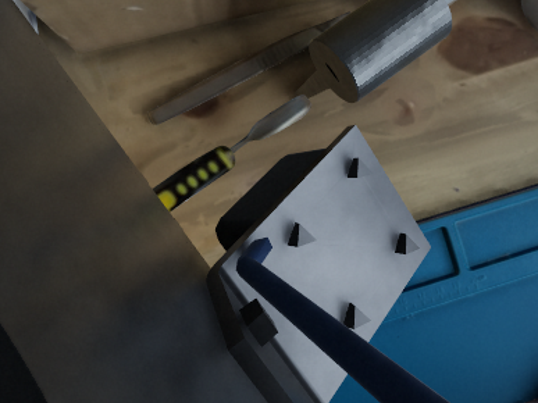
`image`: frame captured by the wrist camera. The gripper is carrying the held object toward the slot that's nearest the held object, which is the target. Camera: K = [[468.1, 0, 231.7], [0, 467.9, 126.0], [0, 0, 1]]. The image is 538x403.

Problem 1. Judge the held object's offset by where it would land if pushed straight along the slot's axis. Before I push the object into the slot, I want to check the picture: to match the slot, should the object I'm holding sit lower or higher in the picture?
higher
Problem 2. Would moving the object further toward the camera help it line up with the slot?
No
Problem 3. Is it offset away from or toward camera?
Toward
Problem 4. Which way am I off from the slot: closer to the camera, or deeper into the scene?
Closer to the camera.
